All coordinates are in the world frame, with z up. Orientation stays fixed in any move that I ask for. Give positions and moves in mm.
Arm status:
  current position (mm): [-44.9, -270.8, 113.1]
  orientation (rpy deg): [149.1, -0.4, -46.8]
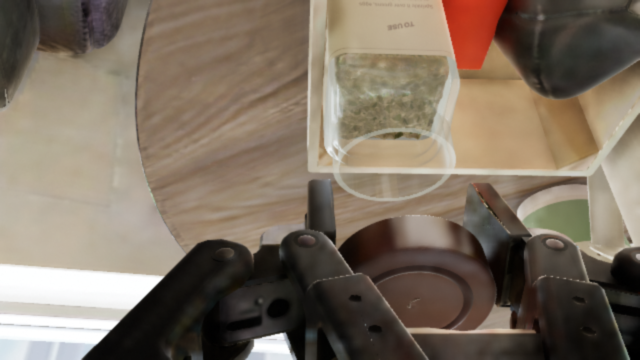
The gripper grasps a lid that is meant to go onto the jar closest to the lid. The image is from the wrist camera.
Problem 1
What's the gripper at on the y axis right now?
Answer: -270.8
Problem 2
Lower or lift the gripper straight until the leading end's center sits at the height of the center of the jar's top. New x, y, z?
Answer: [-44.9, -270.8, 79.7]
